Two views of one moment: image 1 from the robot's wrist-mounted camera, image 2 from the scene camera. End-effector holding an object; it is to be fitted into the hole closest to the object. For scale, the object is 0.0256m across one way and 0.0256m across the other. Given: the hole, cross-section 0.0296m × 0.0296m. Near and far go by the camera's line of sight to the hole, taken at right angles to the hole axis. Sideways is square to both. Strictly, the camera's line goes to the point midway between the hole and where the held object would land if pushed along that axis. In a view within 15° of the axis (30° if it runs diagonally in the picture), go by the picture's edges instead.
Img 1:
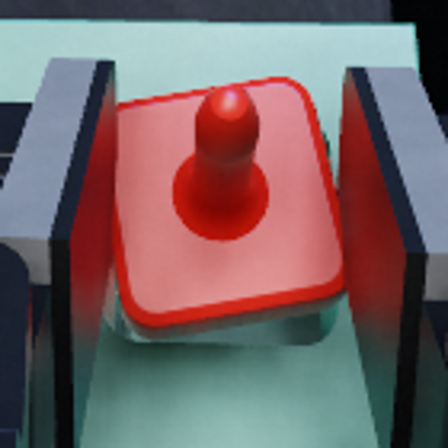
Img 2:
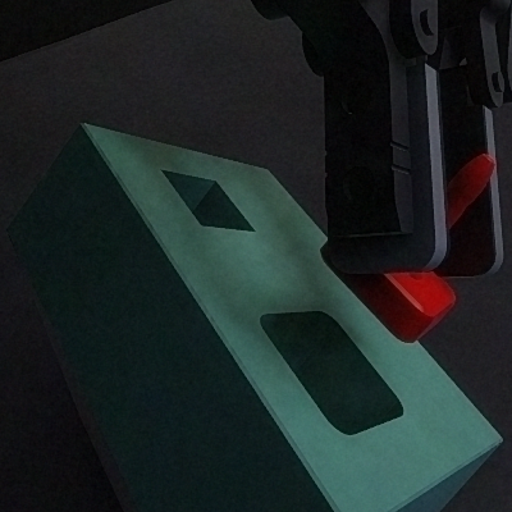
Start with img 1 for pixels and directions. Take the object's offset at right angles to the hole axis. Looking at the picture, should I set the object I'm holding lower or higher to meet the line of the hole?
higher
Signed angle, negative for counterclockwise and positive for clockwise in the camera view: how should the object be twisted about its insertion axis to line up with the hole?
11°
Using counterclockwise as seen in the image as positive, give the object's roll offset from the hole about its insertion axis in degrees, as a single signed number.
11
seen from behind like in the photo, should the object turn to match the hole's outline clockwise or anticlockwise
clockwise
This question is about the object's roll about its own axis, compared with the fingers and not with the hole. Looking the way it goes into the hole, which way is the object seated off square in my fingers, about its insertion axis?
Counterclockwise
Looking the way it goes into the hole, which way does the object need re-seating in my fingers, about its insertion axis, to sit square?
Clockwise
